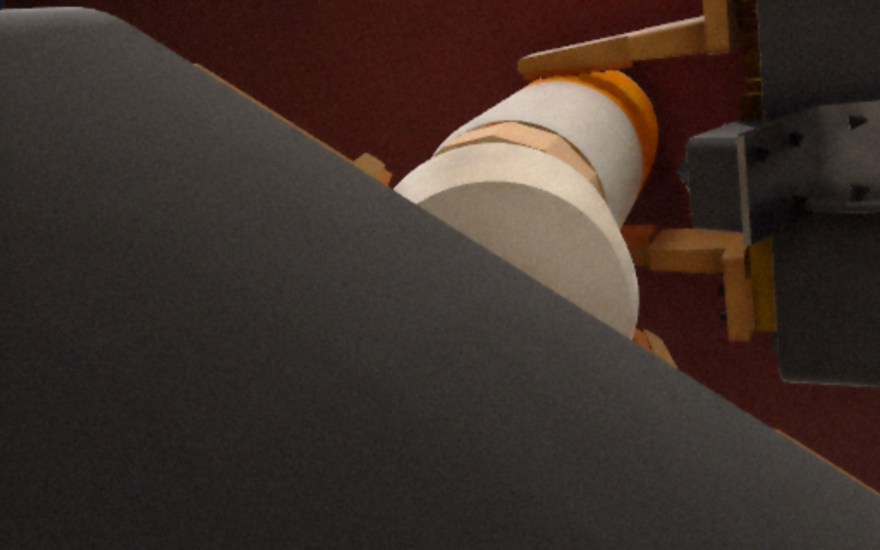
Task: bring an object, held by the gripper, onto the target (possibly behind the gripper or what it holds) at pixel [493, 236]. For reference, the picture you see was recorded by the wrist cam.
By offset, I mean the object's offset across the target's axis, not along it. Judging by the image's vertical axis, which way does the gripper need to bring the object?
Down
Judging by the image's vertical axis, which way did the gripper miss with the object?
Up
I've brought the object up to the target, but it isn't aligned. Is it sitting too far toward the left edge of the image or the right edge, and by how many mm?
The right edge, 9.0 mm
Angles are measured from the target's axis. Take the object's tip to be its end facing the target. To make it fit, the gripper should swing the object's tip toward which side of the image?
Right
